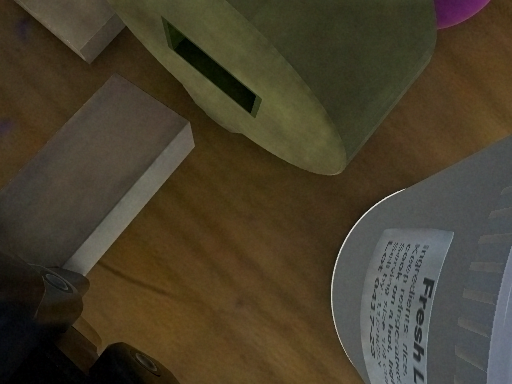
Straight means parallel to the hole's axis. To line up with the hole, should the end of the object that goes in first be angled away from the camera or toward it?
toward
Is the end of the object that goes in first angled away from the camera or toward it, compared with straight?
away
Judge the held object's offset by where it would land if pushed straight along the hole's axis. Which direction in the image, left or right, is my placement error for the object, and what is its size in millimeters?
Left, 4.1 mm
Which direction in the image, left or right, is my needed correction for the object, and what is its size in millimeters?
Right, 4.1 mm
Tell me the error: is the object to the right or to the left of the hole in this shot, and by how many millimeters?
To the left, 4.1 millimeters
